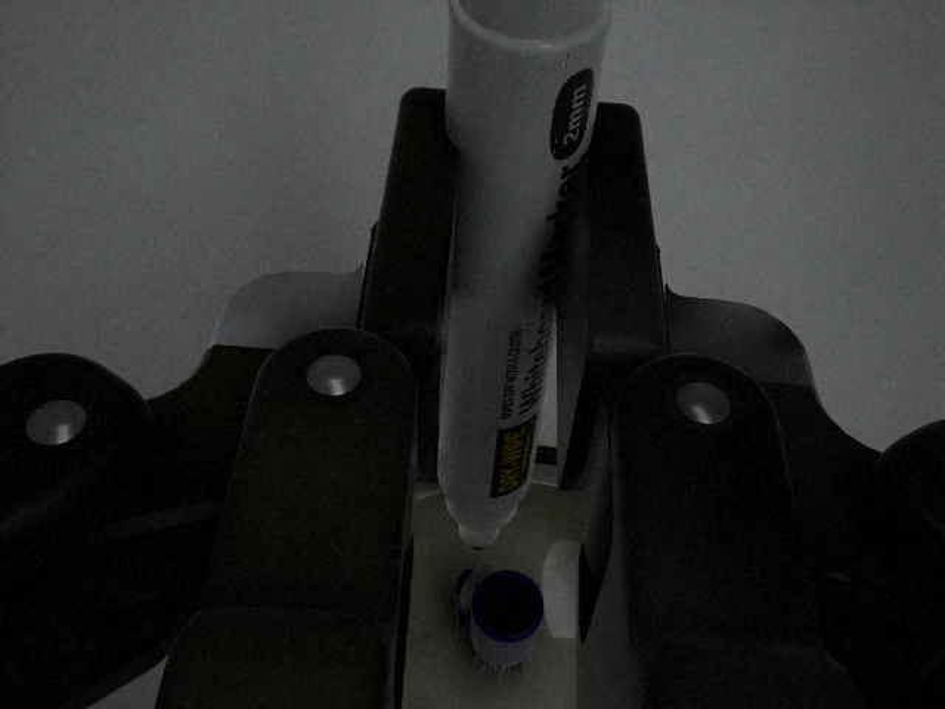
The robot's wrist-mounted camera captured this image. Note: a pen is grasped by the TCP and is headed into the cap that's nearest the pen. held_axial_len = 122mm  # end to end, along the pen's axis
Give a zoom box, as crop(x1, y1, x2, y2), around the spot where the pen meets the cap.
crop(320, 410, 570, 660)
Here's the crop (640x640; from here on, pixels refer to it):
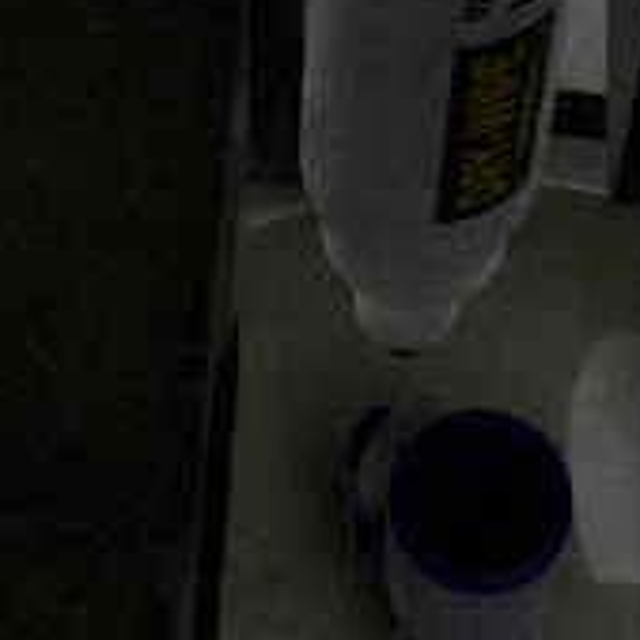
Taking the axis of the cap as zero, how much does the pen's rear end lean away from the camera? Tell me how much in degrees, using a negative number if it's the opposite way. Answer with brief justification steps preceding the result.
Leading end at (402, 347)
30 mm back along its center line: (422, 145)
If it were straight, that would be at (414, 178)
The difference has a component of 34.1 px away from the camera
At about 14.83 px/mm, that's 34.1 / 14.83 = 2.3 mm
Its rear end leans asin(2.3 / 30) = 4° that way, so its leading end points toward the camera
Final answer: 4
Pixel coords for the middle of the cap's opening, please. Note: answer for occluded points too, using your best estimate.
(480, 498)
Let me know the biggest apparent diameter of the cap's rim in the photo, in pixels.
159
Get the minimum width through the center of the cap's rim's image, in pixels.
153
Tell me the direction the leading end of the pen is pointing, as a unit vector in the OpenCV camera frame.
[-0.04, 0.58, 0.81]
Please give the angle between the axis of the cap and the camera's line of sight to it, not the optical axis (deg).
17
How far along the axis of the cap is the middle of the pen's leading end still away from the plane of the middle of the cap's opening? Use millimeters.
33.5 mm
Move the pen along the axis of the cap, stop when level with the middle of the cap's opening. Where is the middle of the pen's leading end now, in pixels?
(393, 486)
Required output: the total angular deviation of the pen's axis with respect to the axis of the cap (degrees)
4
